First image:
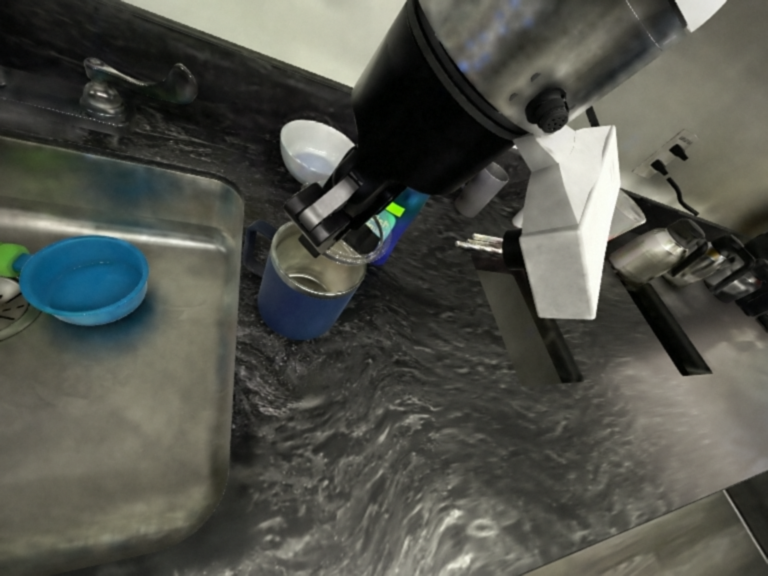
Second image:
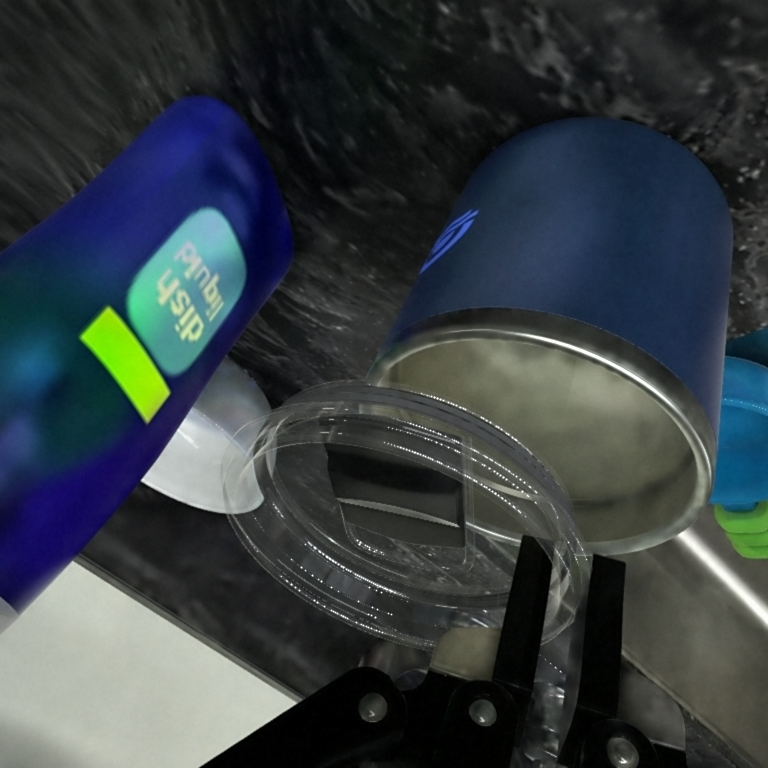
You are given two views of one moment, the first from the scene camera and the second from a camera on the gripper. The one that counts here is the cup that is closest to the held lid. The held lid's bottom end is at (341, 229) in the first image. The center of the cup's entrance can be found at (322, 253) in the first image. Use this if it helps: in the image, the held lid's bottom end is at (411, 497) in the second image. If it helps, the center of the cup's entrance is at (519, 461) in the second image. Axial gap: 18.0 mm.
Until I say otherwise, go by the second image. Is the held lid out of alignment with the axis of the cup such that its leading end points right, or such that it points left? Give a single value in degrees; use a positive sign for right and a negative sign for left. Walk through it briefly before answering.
Leading end at (411, 497)
10 mm back along its center line: (398, 529)
If it were straight, that would be at (397, 531)
The difference has a component of 0.9 px right
At about 4.15 px/mm, that's 0.9 / 4.15 = 0.2 mm
Its back end leans asin(0.2 / 10) = 1° that way, so its leading end points left
Final answer: -1
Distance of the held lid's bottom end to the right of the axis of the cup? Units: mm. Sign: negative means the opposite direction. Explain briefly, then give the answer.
Leading end at (411, 497), cup at (519, 461)
Gap along the axis ≈ 18.0 mm
Pushed straight in, it lands at (433, 441)
Its miss has a component of 87.4 px left
Scale that way ≈ 3.88 px/mm
Offset = 87.4 / 3.88 = 22.5 mm
Final answer: -22.5
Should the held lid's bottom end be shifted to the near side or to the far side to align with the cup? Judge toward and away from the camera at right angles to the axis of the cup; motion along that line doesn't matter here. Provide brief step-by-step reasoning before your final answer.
The second image: leading end at (411, 497), cup at (519, 461)
The first image: leading end at (341, 229), cup at (322, 253)
Let g be the gap along the axis, d the offset away from the second image's camera, and s the offset to the right in the second image
s ≈ -22.5 mm
In the second image it looks 16.6 mm out along the axis: 0.82 g + 0.57 d + 0.04 s = 16.6
In the first image it looks 7.0 mm across the axis (right is positive): -0.86 d - 0.51 s = 7.0
Solving: g = 17.7 mm, d = 5.2 mm
Final answer: near side
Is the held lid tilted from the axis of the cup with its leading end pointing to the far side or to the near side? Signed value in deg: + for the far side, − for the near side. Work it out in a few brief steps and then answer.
Leading end at (411, 497)
10 mm back along its center line: (398, 529)
If it were straight, that would be at (397, 531)
The difference has a component of 1.6 px to the near side
At about 1.87 px/mm, that's 1.6 / 1.87 = 0.9 mm
Its back end leans asin(0.9 / 10) = 5° that way, so its leading end points to the far side
Final answer: +5
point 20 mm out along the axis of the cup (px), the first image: (328, 239)
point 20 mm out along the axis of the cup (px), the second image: (499, 527)
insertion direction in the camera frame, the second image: [0.36, -0.72, 0.60]
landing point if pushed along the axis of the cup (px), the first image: (335, 241)
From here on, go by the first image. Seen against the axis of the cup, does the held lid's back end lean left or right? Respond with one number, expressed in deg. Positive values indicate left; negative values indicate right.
-4
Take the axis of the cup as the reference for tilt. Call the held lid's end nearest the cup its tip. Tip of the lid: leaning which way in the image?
Left
